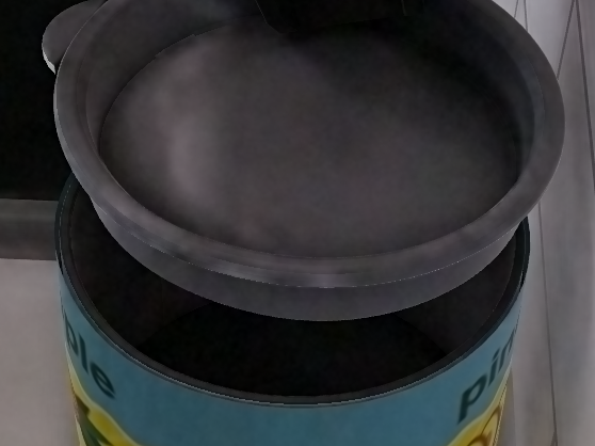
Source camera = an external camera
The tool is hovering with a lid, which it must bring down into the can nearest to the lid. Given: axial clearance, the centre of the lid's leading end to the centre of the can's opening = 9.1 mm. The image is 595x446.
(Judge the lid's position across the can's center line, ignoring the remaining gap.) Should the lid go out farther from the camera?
No
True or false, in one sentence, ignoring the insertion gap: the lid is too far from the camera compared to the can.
True, it is too far from the camera.
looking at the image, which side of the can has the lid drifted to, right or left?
right
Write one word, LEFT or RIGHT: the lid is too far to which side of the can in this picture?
RIGHT
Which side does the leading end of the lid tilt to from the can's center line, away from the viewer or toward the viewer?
Toward
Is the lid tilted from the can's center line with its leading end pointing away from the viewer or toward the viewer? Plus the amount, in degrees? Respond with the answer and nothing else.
2 deg toward
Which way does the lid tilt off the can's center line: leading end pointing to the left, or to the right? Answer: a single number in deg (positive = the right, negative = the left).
-1
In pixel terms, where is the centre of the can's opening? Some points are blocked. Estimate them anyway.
[295, 225]
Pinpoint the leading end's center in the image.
[310, 160]
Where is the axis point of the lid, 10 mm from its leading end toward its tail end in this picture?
[312, 104]
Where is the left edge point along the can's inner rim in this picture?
[69, 217]
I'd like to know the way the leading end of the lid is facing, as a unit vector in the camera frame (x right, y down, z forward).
[-0.10, 0.68, 0.73]
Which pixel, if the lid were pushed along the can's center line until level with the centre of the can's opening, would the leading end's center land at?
[308, 207]
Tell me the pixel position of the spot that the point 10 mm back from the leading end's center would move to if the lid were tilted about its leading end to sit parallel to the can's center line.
[312, 106]
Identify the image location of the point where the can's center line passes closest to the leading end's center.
[296, 178]
